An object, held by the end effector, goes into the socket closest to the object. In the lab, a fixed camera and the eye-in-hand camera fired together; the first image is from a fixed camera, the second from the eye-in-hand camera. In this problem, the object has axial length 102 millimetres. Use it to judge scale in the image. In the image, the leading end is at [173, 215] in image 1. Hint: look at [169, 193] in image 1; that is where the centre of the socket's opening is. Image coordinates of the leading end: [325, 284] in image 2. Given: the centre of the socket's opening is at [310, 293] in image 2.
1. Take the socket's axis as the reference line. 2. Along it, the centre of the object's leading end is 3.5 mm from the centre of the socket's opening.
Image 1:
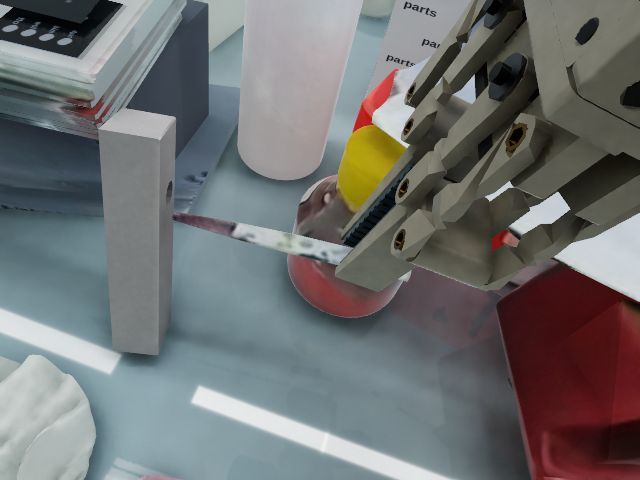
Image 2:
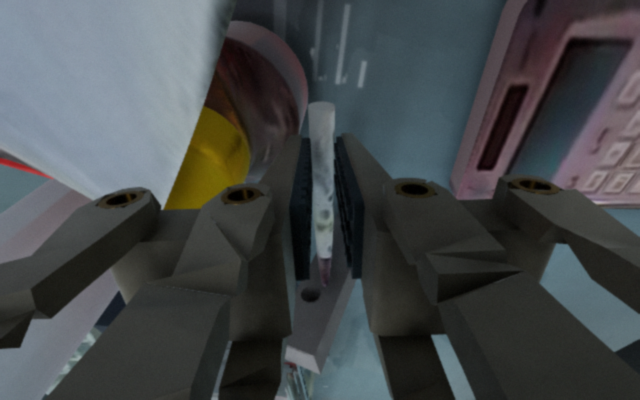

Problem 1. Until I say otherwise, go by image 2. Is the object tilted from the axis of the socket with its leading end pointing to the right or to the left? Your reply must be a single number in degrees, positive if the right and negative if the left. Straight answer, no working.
-6

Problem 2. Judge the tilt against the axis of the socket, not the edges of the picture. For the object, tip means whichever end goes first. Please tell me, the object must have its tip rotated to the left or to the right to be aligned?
To the right.

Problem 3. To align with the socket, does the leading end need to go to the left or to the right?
left

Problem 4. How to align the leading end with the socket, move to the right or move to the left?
left

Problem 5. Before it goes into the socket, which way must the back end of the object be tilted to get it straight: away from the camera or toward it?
The back end must be tilted 2° away from the camera.

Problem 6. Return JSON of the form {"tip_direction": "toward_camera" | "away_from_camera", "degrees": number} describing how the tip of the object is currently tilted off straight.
{"tip_direction": "away_from_camera", "degrees": 2}
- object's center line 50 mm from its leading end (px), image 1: [290, 243]
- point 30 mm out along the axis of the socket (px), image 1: [241, 204]
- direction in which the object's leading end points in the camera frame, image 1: [-0.97, -0.23, -0.05]
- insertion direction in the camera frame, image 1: [-0.98, -0.14, -0.13]
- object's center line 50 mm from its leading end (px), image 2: [323, 219]
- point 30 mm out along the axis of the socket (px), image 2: [301, 259]
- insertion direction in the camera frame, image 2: [0.14, 0.77, 0.62]
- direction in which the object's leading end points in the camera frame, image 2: [0.02, 0.78, 0.63]
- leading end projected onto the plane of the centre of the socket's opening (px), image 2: [325, 287]
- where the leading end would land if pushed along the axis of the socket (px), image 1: [165, 214]

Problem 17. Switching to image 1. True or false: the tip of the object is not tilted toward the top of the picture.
False

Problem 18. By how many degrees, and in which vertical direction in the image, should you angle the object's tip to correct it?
5° down

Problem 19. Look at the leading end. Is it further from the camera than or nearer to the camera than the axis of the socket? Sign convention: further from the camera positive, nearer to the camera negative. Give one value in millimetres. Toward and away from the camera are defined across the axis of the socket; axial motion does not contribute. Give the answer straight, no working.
-3

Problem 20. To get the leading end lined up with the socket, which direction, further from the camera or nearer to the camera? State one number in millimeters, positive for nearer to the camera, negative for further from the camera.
-3

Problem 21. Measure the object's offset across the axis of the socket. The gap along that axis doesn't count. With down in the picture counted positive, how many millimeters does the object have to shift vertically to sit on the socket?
-9 mm
